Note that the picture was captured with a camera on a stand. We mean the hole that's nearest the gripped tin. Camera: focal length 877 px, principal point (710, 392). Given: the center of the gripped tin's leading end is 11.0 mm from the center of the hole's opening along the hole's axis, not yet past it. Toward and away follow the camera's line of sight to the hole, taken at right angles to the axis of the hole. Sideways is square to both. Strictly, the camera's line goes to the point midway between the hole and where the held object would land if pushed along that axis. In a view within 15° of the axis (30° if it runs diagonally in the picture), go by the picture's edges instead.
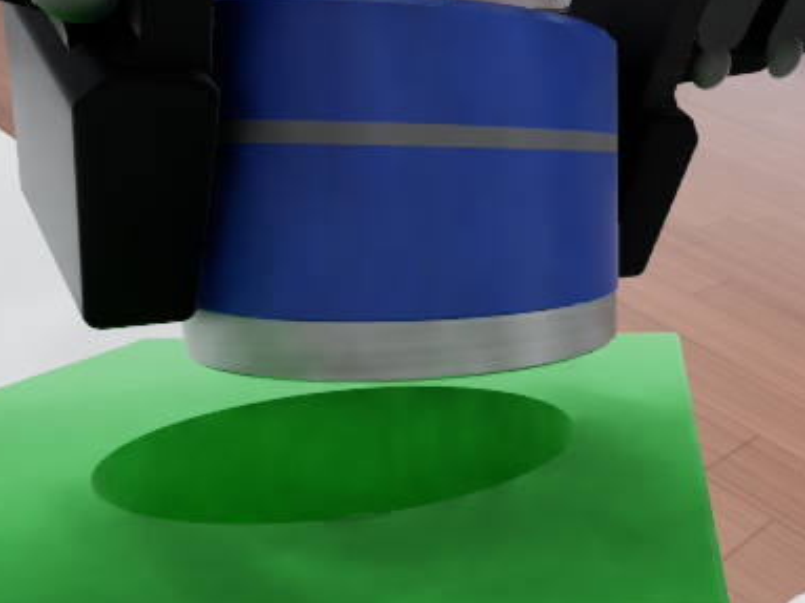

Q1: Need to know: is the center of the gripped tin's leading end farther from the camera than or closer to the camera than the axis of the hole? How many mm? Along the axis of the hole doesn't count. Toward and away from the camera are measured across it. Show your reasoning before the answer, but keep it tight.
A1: Leading end at (416, 335), hole at (354, 438)
Gap along the axis ≈ 11.0 mm
Pushed straight in, it lands at (425, 446)
Its miss has a component of 14.5 px closer to the camera
Scale that way ≈ 2.89 px/mm
Offset = 14.5 / 2.89 = 5.0 mm
Answer: closer, 5.0 mm
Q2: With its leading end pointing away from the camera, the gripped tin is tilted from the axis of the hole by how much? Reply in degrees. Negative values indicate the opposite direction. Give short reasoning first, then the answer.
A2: If it were straight, the gripped tin would be seen about 80° from end-on
It's seen about 79° from end-on
Its rear end leans 80 - 79 = 1° closer to the camera, so its leading end points farther from the camera
Answer: 1
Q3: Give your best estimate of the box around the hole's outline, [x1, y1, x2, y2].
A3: [90, 386, 575, 523]
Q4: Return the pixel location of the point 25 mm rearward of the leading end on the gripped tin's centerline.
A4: (397, 52)
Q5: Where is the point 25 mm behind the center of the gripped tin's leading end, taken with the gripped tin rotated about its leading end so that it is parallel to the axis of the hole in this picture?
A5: (393, 52)
